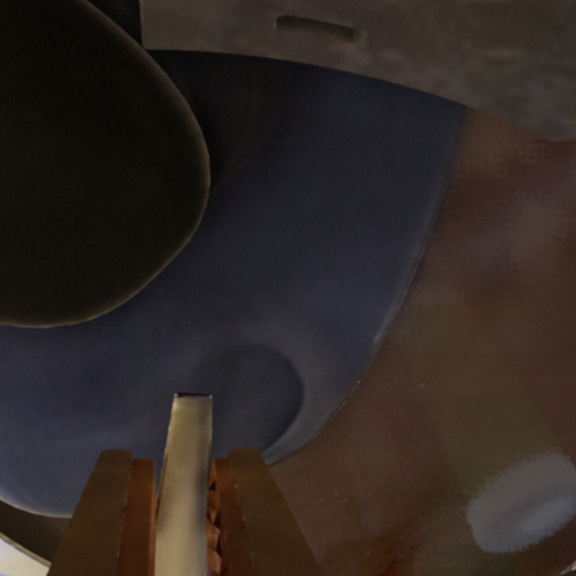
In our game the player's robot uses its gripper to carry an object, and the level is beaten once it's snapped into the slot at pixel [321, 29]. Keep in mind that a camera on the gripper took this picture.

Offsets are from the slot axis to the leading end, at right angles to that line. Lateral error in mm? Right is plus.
-12.0 mm
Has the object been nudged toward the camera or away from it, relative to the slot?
Away from it
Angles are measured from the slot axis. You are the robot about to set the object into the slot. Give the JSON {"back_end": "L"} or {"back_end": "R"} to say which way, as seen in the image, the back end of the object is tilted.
{"back_end": "L"}
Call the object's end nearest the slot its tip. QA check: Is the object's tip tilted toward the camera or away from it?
The tip is tilted 7° toward the camera.
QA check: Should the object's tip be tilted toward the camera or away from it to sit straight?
The tip should be tilted 7° away from the camera.
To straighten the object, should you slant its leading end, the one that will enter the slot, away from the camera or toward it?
away
